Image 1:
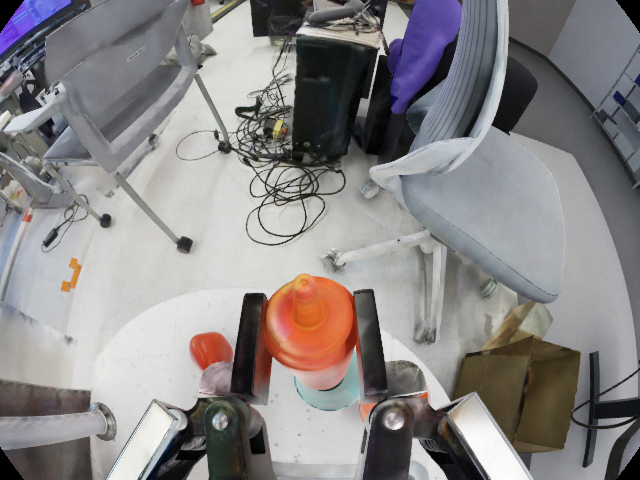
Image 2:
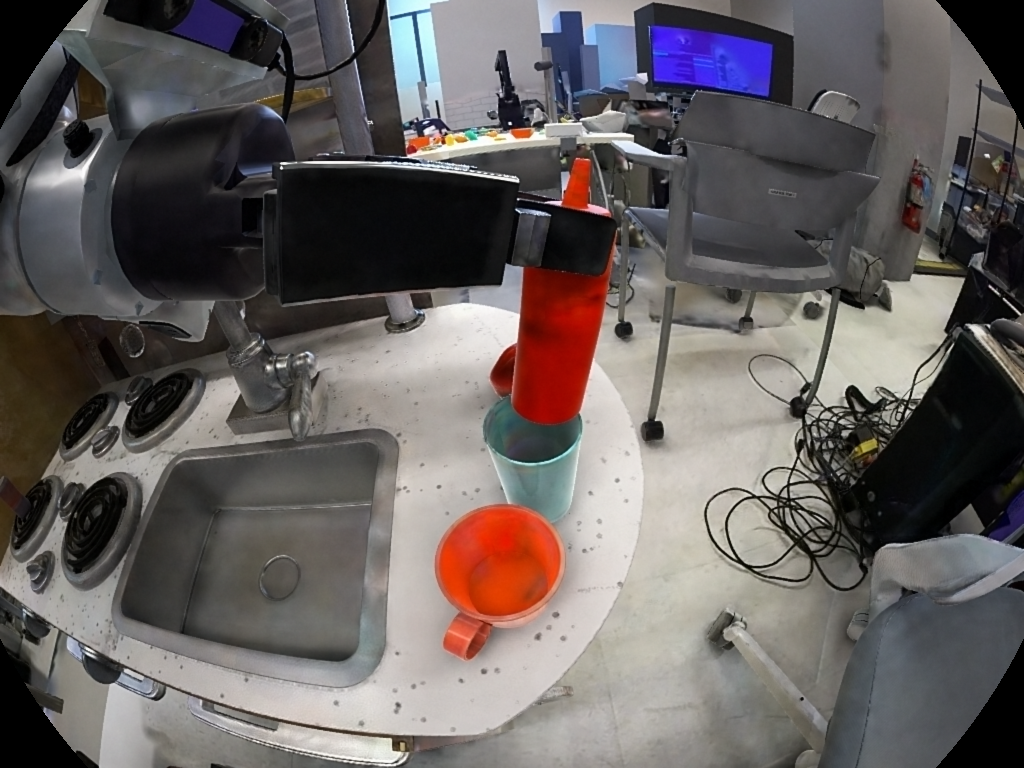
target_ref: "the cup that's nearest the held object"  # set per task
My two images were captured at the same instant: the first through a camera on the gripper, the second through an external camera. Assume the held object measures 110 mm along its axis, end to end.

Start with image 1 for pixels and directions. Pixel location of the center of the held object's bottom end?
(320, 364)
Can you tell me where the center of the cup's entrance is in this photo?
(331, 376)
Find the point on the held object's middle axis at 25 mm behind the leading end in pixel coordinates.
(319, 359)
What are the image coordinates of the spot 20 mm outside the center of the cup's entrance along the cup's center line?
(334, 378)
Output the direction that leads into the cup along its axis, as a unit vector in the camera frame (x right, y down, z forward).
[-0.05, 0.45, 0.89]
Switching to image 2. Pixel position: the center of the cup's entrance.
(532, 424)
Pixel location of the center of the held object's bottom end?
(546, 402)
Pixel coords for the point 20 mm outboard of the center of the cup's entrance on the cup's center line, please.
(529, 393)
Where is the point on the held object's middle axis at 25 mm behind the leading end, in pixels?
(549, 358)
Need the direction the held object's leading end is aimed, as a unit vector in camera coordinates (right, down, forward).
[-0.01, 0.81, 0.59]
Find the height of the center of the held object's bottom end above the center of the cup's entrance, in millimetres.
5.6
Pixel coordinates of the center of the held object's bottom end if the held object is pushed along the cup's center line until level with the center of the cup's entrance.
(546, 410)
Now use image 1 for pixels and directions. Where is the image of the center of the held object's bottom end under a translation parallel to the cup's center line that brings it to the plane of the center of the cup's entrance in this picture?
(320, 364)
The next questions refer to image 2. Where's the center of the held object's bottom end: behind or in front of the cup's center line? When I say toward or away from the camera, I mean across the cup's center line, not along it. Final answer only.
behind
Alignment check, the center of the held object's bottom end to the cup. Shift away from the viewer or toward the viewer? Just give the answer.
toward
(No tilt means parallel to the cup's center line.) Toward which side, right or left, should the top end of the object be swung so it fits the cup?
left
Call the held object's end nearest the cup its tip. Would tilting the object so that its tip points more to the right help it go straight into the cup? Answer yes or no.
yes
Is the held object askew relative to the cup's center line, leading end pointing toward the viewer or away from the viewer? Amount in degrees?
5.1° toward
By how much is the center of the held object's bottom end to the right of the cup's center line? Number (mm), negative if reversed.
7.5
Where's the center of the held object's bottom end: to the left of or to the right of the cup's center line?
right
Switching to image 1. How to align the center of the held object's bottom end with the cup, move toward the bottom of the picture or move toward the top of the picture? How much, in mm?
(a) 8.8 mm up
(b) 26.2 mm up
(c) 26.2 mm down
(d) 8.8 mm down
d
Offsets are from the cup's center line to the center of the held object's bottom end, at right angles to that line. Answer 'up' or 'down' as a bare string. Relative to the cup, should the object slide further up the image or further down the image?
down
